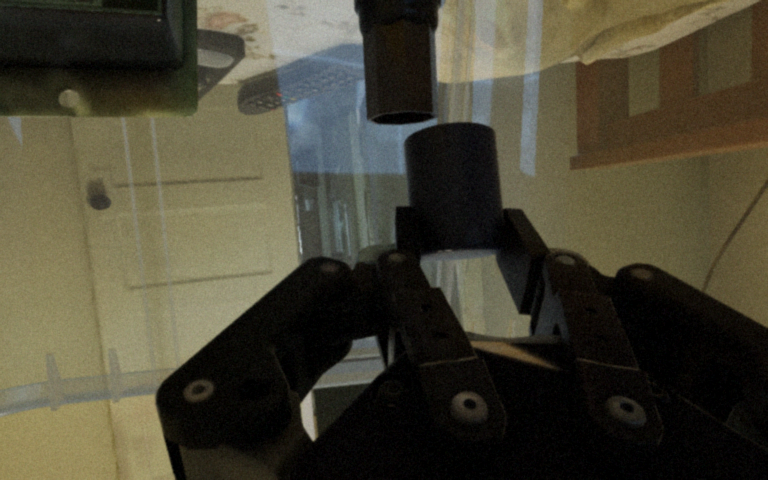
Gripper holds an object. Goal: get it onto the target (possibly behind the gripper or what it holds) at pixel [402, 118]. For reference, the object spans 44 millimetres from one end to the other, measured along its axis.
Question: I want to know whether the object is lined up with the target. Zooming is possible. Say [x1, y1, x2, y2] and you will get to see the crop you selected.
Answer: [300, 70, 580, 350]
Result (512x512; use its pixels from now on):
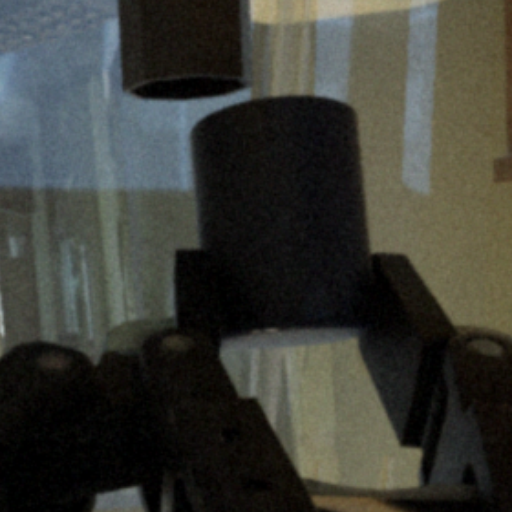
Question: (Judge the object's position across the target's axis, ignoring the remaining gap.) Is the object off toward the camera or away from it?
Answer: toward
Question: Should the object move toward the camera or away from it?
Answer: away
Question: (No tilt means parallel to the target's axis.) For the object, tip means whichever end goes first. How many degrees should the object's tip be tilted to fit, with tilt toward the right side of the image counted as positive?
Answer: 2°
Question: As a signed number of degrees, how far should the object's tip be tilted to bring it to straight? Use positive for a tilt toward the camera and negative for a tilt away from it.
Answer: +13°
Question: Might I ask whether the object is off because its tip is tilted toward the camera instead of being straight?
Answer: No
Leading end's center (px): (272, 129)
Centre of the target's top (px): (188, 88)
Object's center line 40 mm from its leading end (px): (289, 319)
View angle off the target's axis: 79 degrees
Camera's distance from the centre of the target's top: 19.2 cm
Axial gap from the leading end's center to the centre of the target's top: 11.5 mm
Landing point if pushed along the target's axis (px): (270, 72)
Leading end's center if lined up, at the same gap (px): (190, 141)
